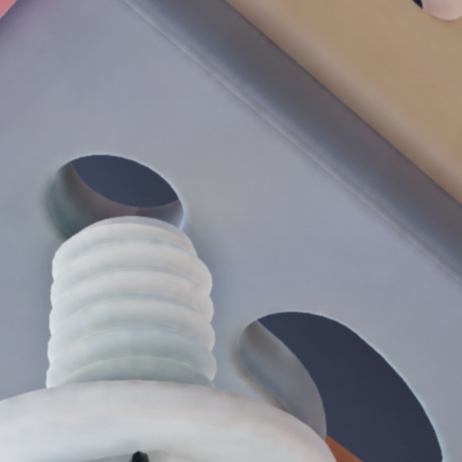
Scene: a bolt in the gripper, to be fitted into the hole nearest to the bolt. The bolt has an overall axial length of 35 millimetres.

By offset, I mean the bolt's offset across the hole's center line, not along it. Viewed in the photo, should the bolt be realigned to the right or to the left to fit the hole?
Left
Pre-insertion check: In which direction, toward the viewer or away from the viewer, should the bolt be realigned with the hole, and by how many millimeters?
Away from the viewer, 10.2 mm
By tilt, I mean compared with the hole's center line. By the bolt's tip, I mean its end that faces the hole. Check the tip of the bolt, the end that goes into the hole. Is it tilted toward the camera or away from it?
Toward the camera
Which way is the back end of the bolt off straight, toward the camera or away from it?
Away from the camera, by 5°.
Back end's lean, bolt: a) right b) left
a
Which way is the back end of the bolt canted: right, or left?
It's canted right.
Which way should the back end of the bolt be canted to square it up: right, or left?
It should be canted left.
